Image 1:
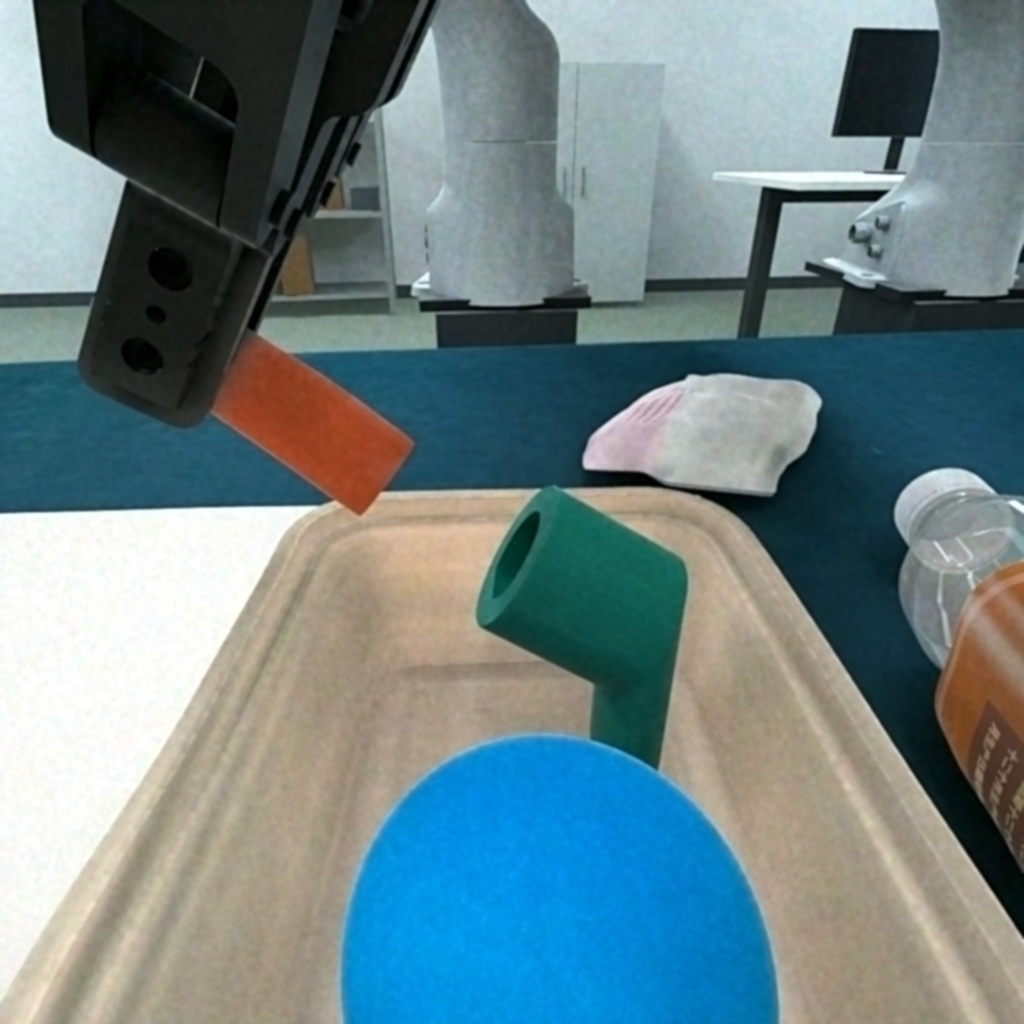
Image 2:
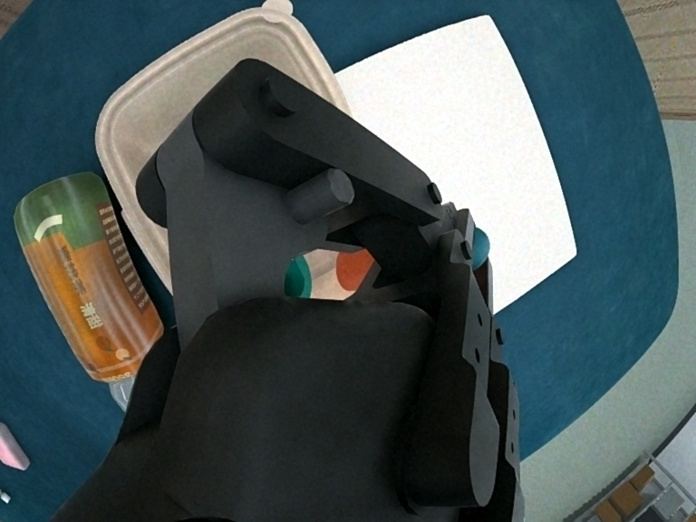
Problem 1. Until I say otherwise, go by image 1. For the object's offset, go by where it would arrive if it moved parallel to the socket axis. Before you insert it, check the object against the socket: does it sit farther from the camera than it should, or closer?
Farther
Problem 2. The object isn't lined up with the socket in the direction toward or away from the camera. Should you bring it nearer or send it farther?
Nearer
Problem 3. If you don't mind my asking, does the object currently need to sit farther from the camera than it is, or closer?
closer
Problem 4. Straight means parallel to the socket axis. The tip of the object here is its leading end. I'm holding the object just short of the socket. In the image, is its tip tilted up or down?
Down
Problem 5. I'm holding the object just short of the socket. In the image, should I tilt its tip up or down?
Up
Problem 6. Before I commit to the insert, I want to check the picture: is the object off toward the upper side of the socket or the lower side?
It's off toward the upper side in the picture.
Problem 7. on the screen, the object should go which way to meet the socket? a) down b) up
a
